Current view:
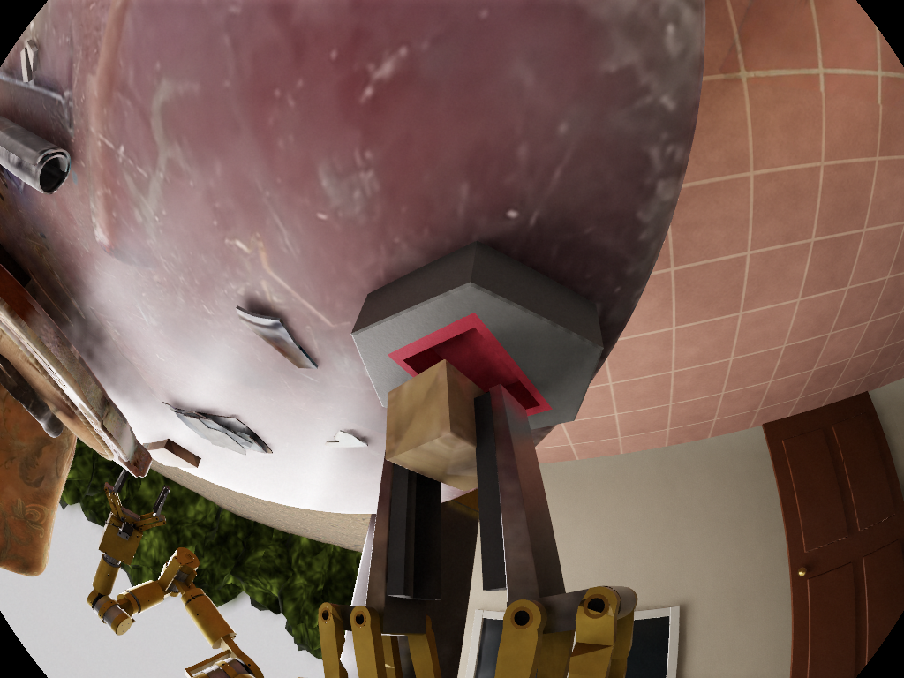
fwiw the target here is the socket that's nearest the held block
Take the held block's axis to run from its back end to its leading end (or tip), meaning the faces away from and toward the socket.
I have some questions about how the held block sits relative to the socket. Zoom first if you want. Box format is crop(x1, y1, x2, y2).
crop(290, 260, 580, 550)
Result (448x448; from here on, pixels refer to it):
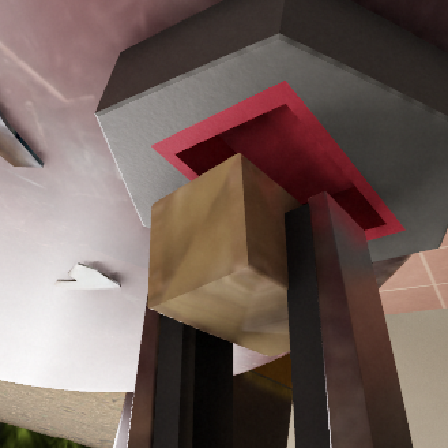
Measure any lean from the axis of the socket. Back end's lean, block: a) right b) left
a
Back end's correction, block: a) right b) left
b
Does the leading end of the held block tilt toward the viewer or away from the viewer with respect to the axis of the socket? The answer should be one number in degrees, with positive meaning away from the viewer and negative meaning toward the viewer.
1
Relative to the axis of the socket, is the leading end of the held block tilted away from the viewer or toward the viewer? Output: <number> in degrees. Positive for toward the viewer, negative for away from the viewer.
-1
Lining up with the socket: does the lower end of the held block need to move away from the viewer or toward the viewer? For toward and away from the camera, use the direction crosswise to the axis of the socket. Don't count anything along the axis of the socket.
Toward
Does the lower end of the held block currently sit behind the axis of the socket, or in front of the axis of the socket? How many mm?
Behind, 4.9 mm
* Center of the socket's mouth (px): (286, 191)
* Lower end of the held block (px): (252, 222)
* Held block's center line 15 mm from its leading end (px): (256, 272)
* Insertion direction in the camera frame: [0.14, -0.75, 0.64]
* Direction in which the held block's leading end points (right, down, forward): [-0.06, -0.75, 0.66]
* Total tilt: 12°
